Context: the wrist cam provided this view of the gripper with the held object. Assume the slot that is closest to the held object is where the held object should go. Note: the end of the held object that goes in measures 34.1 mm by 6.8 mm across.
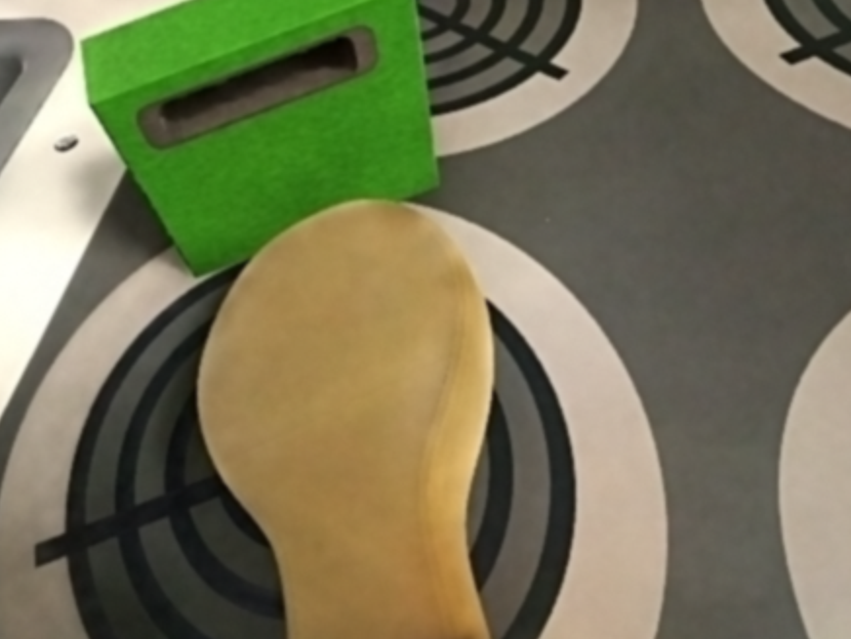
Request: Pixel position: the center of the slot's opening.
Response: [259, 89]

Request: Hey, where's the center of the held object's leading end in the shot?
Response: [317, 222]

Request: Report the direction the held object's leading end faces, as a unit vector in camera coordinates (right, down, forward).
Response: [-0.07, -0.56, 0.82]

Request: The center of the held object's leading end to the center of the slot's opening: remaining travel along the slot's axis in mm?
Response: 18.4 mm

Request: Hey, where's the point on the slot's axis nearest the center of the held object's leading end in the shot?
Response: [286, 158]

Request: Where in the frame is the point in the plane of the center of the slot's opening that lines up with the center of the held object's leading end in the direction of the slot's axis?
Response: [289, 154]

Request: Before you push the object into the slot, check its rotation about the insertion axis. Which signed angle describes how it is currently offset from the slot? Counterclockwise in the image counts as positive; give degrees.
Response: +13°

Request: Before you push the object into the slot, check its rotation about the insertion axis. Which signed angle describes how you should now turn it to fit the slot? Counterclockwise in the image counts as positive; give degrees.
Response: -13°

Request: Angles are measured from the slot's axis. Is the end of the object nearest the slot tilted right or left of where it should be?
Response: right

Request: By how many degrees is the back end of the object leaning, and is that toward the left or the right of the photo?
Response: 7°, toward the left.

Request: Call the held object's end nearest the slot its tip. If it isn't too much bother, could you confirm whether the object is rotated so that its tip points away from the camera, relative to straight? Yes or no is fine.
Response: Yes

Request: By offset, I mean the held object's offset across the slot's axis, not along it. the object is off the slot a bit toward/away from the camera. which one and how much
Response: away, 17.9 mm

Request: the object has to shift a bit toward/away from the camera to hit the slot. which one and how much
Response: toward, 17.9 mm
